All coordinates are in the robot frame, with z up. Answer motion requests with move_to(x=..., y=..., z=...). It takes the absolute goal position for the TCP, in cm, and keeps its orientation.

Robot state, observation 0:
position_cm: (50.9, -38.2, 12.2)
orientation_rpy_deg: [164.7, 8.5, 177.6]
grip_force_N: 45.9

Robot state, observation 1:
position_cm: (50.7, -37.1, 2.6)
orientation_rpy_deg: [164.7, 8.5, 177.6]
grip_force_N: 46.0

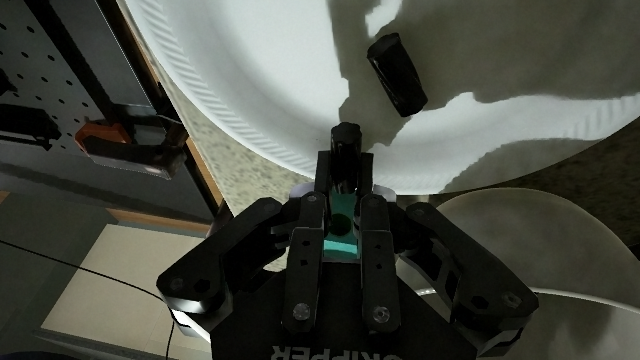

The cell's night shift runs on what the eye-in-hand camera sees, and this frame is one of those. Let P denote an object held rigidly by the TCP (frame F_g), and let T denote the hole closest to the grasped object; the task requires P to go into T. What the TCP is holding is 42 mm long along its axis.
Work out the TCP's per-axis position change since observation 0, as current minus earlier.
(-0.2, 1.1, -9.6)

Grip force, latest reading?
46.0 N
